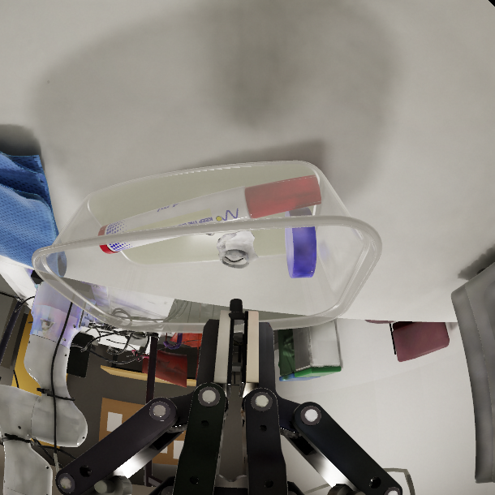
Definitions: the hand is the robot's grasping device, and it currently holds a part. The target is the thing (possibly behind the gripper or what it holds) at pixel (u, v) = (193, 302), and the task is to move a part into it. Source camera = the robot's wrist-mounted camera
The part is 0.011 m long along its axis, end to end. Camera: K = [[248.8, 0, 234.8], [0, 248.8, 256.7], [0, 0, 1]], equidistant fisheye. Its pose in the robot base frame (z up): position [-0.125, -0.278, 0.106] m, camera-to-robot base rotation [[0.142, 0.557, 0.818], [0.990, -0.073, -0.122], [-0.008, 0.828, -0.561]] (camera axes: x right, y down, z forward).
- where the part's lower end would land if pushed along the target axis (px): [236, 295]
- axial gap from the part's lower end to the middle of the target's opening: 3 mm

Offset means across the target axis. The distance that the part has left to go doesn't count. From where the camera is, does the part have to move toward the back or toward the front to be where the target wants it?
back

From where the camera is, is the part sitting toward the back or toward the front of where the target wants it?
front

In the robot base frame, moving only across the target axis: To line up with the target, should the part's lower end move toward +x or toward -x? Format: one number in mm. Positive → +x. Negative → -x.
6
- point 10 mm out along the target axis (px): [191, 320]

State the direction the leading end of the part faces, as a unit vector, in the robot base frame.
[-0.01, -0.01, -1.00]

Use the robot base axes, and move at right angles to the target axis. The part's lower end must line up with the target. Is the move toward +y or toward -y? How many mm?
-y, 23 mm

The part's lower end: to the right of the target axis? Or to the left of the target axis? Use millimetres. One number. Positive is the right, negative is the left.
21
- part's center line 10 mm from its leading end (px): [236, 320]
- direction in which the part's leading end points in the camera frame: [0.00, -0.83, 0.56]
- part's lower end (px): [236, 300]
